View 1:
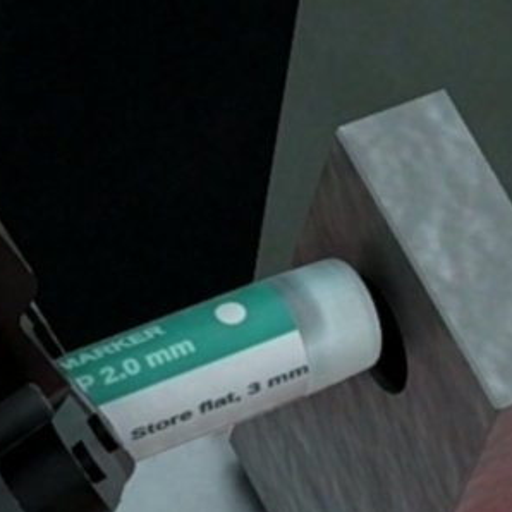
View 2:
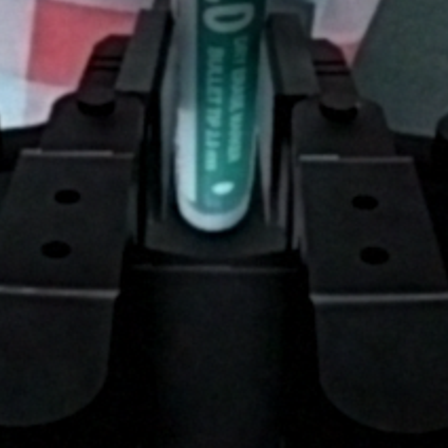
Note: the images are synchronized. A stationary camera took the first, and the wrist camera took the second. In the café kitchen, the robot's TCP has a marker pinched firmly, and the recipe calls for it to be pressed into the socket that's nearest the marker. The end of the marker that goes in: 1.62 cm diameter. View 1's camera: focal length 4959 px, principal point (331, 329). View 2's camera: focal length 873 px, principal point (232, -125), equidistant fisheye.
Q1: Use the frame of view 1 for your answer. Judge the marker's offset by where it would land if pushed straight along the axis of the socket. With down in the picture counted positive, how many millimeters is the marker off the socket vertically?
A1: -4 mm
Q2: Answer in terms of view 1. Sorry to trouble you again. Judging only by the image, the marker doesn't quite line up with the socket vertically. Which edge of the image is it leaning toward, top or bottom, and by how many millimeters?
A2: Top, 4 mm
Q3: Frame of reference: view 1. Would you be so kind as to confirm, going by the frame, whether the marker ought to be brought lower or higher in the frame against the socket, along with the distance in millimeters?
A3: Lower, 4 mm
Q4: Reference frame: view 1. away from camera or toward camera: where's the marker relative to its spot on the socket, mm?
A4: toward camera, 3 mm
